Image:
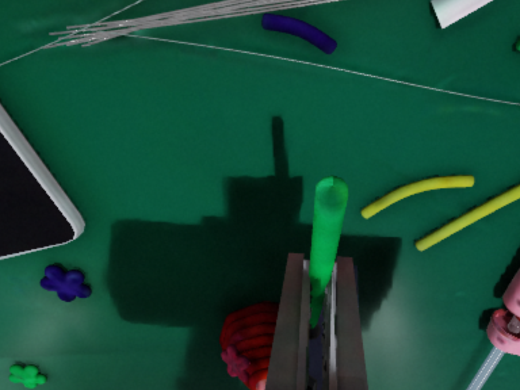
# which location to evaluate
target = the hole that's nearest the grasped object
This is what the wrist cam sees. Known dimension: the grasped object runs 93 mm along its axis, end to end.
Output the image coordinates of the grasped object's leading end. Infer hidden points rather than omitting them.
x=308, y=322
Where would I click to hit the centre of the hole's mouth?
x=310, y=330
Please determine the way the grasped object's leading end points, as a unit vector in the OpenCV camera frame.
[0.00, 0.51, 0.86]
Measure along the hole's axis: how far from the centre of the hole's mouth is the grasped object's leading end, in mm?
29.3 mm
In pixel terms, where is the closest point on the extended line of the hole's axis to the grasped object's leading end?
x=315, y=309
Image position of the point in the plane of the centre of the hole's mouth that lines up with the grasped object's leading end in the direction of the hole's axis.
x=304, y=341
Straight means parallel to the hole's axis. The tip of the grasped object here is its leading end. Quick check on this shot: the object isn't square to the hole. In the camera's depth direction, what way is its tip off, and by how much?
Away from the camera, 2°
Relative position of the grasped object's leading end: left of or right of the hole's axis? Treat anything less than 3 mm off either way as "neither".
neither
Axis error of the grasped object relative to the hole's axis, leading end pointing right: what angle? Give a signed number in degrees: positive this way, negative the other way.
0
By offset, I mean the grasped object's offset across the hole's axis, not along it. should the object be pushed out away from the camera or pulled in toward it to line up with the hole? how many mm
pushed out away from the camera, 5.8 mm
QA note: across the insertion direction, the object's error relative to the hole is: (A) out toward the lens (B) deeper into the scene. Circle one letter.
A
